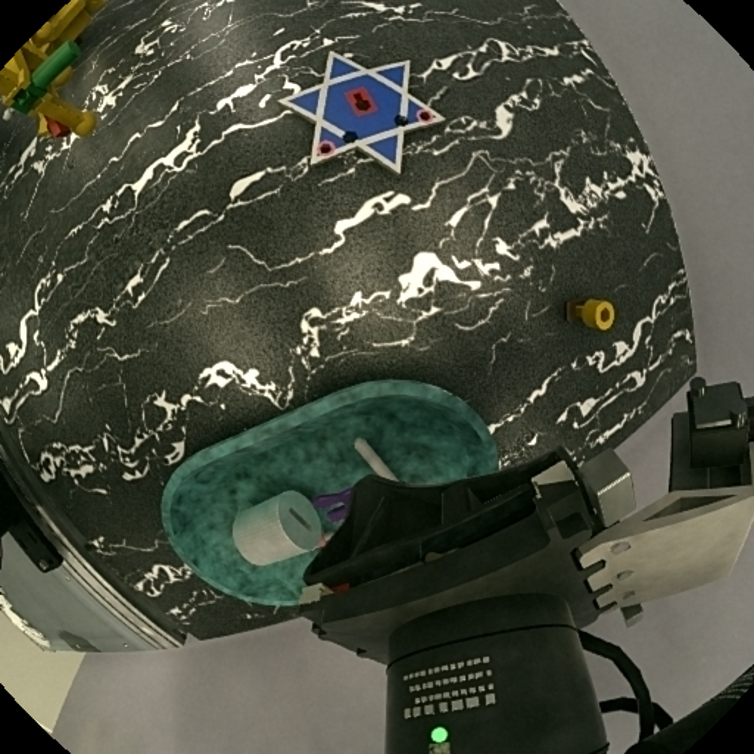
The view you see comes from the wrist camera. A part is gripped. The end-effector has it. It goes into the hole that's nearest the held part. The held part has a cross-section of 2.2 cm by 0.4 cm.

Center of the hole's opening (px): x=300, y=520
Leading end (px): x=322, y=511
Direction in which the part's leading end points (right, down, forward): [-0.85, 0.49, 0.21]
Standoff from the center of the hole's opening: 23 mm
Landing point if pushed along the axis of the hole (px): x=295, y=522
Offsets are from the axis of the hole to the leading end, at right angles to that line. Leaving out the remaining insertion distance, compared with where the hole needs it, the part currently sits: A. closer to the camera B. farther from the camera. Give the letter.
A
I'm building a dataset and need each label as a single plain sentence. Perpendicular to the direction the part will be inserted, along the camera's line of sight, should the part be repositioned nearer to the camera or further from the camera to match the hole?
It should be repositioned further from the camera.
